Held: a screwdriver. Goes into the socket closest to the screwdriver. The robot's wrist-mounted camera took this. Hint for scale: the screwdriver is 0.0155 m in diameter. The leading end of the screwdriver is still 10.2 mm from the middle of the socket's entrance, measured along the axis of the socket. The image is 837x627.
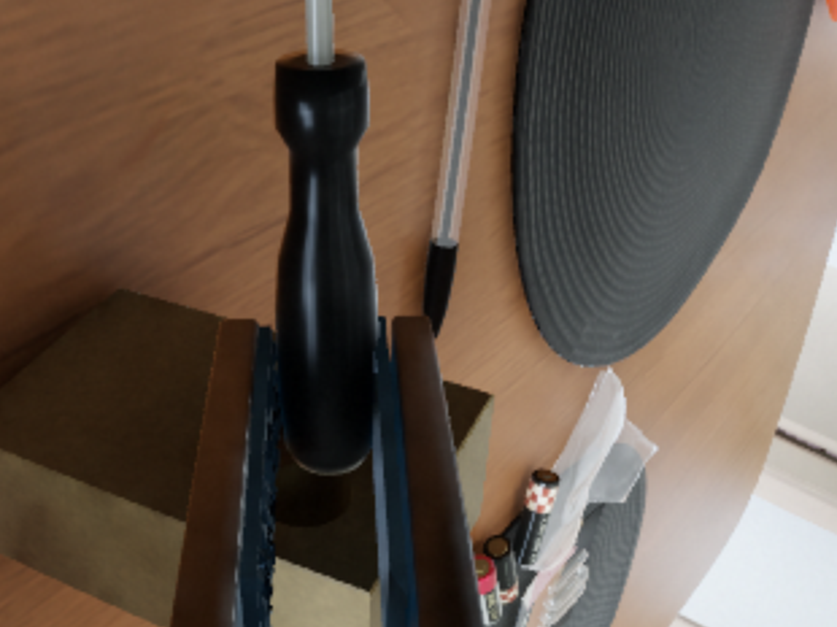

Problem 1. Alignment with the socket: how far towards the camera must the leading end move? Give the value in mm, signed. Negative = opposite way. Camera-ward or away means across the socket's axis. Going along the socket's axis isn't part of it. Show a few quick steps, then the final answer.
Leading end at (329, 457), socket at (305, 493)
Gap along the axis ≈ 10.2 mm
Pushed straight in, it lands at (330, 502)
Its miss has a component of 9.1 px towards the camera
Scale that way ≈ 4.06 px/mm
Offset = 9.1 / 4.06 = 2.2 mm
=> -2.2
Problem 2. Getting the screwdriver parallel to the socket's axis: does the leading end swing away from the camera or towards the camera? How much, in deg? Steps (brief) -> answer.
If it were straight, the screwdriver would be seen about 48° from end-on
It's seen about 51° from end-on
Its back end leans 51 - 48 = 3° away from the camera, so its leading end points towards the camera
=> Away, 3 deg
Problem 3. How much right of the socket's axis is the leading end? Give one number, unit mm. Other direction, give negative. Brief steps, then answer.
Leading end at (329, 457), socket at (305, 493)
Gap along the axis ≈ 10.2 mm
Pushed straight in, it lands at (330, 502)
Its miss has a component of 24.6 px right
Scale that way ≈ 5.87 px/mm
Offset = 24.6 / 5.87 = 4.2 mm
=> 4.2
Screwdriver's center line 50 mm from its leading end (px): (323, 171)
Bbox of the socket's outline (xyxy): [258, 462, 352, 527]
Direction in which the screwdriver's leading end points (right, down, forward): [0.03, 0.81, 0.59]
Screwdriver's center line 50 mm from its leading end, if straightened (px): (326, 178)
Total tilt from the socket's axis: 3 deg
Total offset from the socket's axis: 4.7 mm
